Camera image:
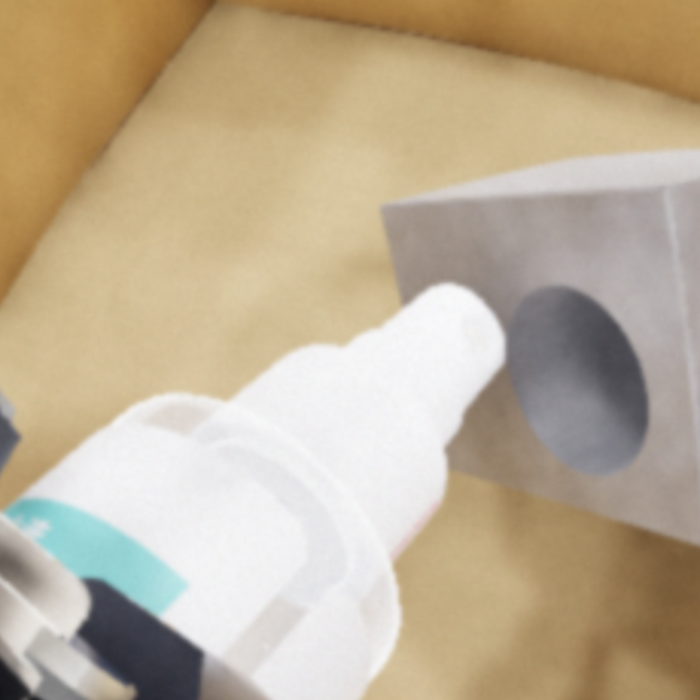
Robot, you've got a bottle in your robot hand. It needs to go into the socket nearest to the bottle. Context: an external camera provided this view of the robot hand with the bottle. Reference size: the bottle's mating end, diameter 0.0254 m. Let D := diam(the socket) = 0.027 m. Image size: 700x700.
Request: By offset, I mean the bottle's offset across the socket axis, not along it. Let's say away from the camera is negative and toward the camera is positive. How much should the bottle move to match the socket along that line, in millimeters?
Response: +10.7 mm
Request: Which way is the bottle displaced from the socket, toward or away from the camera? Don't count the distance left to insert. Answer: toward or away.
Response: away
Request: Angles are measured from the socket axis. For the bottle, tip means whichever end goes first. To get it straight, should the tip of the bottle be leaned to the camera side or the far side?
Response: Lean it 15° to the camera side.
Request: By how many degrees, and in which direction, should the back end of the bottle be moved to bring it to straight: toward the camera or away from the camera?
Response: 15°, away from the camera
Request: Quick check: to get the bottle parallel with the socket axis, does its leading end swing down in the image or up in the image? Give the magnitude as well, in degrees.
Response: down, 17°
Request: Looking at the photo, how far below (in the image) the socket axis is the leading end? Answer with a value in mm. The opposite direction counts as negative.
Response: -12.2
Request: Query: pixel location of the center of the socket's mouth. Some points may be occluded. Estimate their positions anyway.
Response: [573, 382]
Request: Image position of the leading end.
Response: [462, 329]
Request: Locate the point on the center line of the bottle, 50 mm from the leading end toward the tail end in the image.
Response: [240, 551]
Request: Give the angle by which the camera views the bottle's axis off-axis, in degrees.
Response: 42°
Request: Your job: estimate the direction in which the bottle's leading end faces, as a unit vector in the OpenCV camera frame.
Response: [0.55, -0.64, 0.54]
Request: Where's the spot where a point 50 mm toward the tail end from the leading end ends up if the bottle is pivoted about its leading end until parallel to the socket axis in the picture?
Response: [131, 456]
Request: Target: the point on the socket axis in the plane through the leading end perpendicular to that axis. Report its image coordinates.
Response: [539, 396]
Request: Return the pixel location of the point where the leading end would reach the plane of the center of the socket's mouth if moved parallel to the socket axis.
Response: [496, 317]
